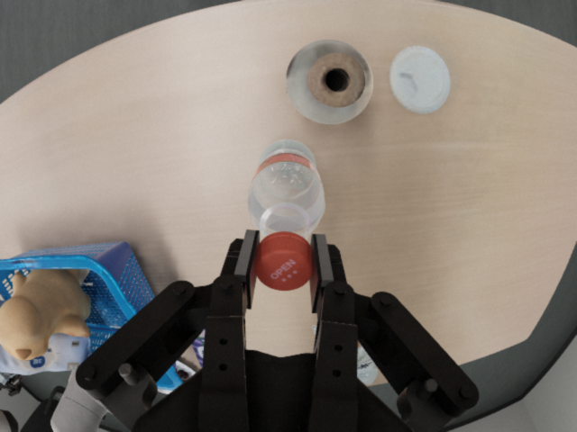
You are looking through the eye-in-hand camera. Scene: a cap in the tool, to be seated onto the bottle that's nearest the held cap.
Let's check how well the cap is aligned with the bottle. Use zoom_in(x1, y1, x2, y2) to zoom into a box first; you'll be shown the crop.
zoom_in(210, 170, 330, 290)
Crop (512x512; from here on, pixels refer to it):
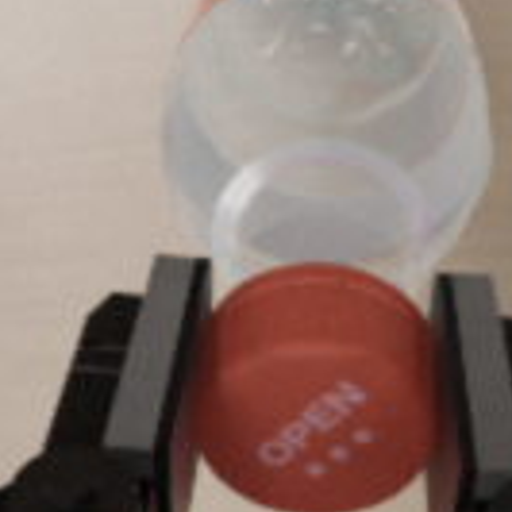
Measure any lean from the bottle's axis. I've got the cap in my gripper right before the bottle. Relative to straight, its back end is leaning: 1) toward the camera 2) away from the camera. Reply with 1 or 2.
2
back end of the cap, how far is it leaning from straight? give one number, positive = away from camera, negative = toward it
+5.9°
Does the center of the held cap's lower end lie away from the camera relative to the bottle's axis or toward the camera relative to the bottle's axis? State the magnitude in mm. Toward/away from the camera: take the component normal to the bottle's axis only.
1.9 mm away
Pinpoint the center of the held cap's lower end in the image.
(318, 356)
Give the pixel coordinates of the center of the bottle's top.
(322, 244)
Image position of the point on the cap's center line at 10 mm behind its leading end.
(315, 411)
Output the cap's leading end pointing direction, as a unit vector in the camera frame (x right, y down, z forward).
[0.02, -0.53, 0.85]
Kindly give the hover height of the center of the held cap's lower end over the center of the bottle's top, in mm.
25.4
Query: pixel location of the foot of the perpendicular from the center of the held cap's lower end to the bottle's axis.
(319, 343)
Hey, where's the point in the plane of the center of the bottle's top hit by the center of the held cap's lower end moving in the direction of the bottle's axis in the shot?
(321, 256)
